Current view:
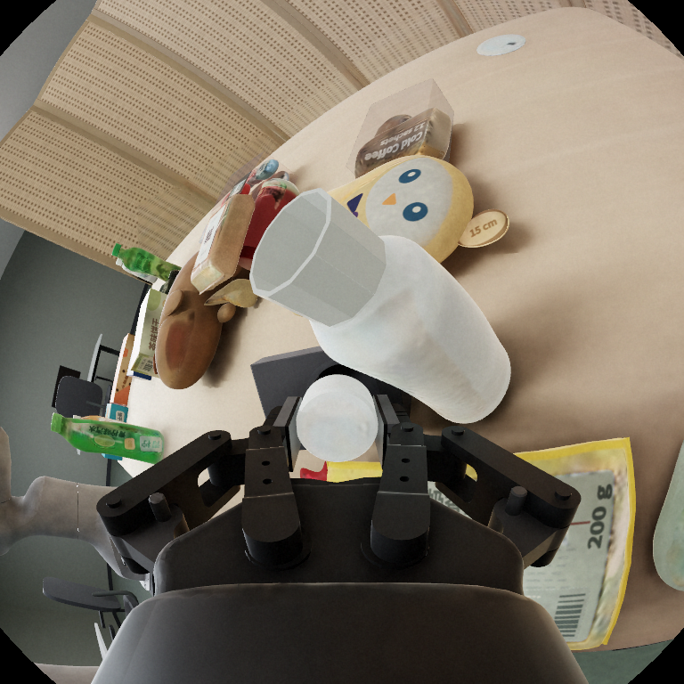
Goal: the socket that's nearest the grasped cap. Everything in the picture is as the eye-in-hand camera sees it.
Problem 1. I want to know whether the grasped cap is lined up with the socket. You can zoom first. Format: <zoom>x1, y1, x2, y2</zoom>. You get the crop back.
<zoom>280, 340, 410, 470</zoom>
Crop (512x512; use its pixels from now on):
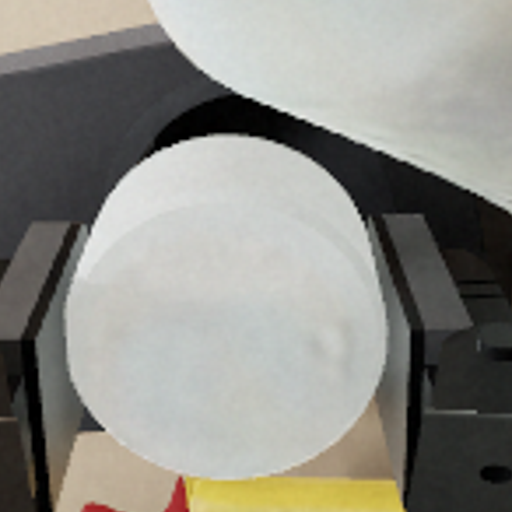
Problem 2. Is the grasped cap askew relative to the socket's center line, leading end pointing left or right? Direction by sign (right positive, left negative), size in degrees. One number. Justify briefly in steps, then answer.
Leading end at (230, 267)
20 mm back along its center line: (225, 330)
If it were straight, that would be at (207, 329)
The difference has a component of 16.9 px right
At about 8.52 px/mm, that's 16.9 / 8.52 = 2.0 mm
Its back end leans asin(2.0 / 20) = 6° that way, so its leading end points left
Final answer: -6
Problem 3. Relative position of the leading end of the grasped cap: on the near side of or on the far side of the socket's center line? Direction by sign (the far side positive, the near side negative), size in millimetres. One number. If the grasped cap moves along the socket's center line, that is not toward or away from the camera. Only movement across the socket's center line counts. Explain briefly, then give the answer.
Leading end at (230, 267), socket at (259, 225)
Gap along the axis ≈ 11.5 mm
Pushed straight in, it lands at (240, 237)
Its miss has a component of 17.3 px to the far side
Scale that way ≈ 6.56 px/mm
Offset = 17.3 / 6.56 = 2.6 mm
Final answer: +2.6
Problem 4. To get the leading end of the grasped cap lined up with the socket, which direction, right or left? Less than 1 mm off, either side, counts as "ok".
Right
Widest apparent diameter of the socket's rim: 272 px
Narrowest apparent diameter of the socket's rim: 253 px
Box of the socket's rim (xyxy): [125, 93, 394, 348]
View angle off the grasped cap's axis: 22°
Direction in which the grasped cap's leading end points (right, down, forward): [0.02, -0.17, 0.99]
